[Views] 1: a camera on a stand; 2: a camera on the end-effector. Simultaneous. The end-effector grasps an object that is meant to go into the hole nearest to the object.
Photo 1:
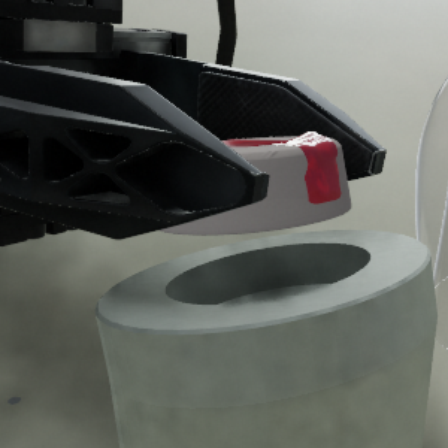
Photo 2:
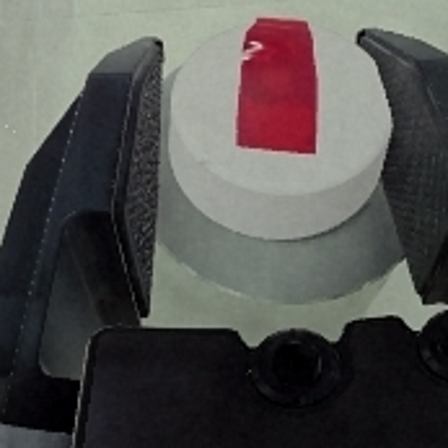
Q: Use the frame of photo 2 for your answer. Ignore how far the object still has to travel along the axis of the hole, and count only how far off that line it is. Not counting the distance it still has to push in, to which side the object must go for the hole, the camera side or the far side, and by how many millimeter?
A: To the far side, 5.7 mm.
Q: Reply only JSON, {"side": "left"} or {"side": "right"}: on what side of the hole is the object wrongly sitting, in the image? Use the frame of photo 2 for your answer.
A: {"side": "left"}
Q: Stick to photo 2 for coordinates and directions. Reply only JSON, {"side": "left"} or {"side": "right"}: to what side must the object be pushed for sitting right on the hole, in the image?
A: {"side": "right"}
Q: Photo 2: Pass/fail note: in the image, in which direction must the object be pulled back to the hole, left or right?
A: Right
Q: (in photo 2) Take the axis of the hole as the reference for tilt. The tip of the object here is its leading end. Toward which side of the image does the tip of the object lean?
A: Right
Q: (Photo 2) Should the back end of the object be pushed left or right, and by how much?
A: Right, 3°
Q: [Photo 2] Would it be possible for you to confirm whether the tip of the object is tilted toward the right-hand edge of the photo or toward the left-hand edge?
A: It is tilted toward the right-hand edge.
